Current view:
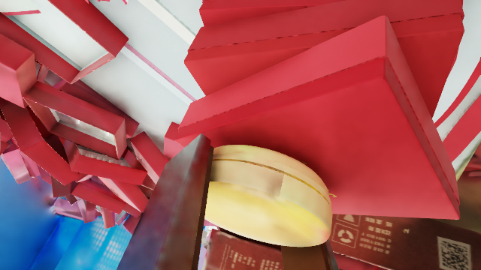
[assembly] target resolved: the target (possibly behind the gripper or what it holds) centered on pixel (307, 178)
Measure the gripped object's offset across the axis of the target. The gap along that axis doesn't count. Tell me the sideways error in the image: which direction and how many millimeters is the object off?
Left, 19 mm
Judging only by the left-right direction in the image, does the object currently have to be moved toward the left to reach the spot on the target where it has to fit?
No
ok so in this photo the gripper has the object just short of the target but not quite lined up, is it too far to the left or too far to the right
too far to the left
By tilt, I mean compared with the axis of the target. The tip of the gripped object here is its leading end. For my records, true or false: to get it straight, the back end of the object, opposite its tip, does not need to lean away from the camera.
False
